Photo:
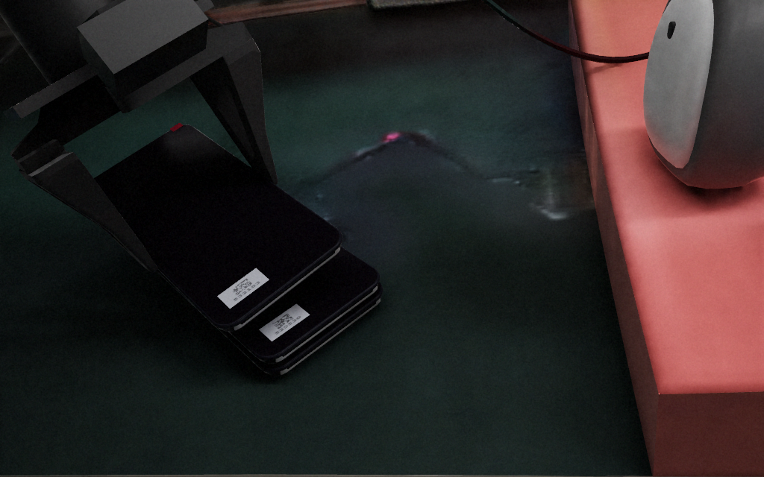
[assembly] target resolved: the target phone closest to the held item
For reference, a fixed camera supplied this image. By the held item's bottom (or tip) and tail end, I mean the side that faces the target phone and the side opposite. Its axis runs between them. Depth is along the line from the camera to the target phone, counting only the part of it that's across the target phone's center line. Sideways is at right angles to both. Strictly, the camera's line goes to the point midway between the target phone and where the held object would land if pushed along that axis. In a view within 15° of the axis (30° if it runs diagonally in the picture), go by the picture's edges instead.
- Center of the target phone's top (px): (239,248)
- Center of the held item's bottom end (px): (206,220)
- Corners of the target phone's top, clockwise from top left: (116,226), (221,166), (388,275), (265,365)
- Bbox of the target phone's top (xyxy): [116, 166, 388, 365]
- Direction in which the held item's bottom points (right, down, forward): [0.21, 0.69, 0.69]
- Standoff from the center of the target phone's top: 20.6 mm
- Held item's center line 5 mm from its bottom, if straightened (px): (203,213)
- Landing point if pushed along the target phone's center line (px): (218,248)

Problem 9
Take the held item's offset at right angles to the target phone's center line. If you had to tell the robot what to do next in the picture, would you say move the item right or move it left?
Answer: I'd say move it right.

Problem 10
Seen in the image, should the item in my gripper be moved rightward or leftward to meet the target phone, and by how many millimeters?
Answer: Rightward, 10.7 mm

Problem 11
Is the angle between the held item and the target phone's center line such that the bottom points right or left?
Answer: Right

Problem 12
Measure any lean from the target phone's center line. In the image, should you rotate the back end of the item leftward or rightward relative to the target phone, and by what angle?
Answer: Rightward, 4°

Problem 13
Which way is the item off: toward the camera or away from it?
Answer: Away from the camera, 7.4 mm.

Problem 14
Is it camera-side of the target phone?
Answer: No.

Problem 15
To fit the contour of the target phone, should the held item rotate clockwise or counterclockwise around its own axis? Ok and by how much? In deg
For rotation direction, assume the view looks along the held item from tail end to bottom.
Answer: Counterclockwise, 1°

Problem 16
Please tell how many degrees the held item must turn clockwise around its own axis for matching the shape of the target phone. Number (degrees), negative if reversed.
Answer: -1

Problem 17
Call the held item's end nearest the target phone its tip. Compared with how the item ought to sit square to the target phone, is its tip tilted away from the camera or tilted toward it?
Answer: Away from the camera

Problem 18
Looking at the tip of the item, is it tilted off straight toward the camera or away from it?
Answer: Away

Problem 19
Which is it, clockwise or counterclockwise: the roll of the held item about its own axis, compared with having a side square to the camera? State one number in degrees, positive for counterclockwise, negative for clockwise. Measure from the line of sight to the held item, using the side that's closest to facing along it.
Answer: 14
